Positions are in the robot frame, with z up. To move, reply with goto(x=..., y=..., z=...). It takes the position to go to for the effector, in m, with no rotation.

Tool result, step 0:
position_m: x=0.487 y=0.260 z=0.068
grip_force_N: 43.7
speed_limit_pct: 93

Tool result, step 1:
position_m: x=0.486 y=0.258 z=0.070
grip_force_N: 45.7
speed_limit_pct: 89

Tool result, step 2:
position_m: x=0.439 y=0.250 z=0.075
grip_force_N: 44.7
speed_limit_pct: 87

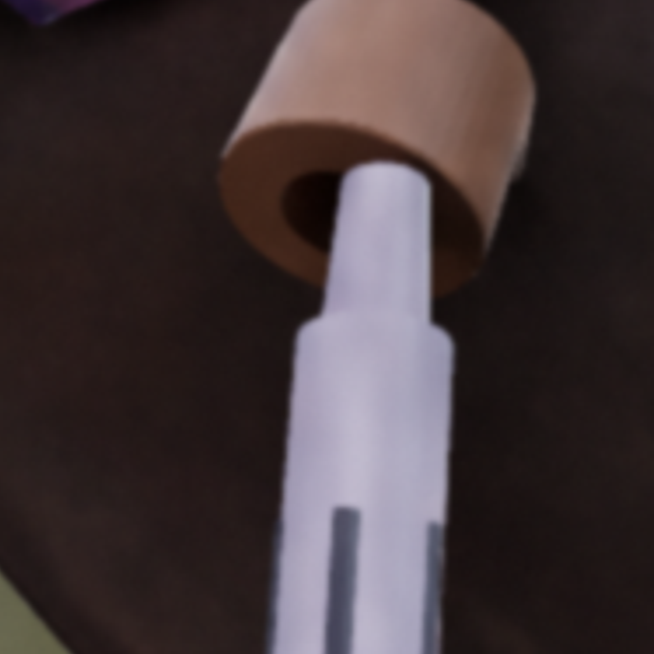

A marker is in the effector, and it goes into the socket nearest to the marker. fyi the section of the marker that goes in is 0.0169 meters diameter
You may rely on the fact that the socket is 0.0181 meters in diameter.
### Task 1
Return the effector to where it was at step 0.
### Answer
goto(x=0.487, y=0.260, z=0.068)

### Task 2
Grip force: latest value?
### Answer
44.7 N
